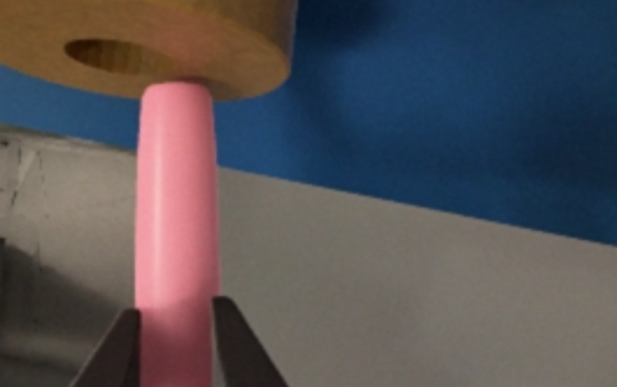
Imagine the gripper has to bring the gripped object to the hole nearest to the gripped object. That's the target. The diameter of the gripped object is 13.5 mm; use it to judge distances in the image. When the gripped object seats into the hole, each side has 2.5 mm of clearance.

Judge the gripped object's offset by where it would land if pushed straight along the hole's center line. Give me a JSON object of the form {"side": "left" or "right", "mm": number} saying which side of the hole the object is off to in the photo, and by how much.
{"side": "right", "mm": 10.1}

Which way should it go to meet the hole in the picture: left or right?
Left

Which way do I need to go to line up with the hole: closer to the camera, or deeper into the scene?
Closer to the camera.

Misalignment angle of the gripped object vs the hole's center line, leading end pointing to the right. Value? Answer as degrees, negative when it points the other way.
-8

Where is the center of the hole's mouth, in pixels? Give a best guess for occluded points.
[119, 58]

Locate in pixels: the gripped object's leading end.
[176, 90]

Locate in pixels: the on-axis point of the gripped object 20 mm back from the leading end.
[177, 210]

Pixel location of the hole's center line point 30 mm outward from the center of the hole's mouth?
[89, 244]

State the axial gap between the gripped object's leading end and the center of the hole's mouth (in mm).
2.7 mm

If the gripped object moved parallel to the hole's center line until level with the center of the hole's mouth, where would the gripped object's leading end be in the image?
[178, 75]

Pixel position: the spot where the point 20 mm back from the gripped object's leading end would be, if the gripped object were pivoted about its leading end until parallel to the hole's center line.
[160, 208]
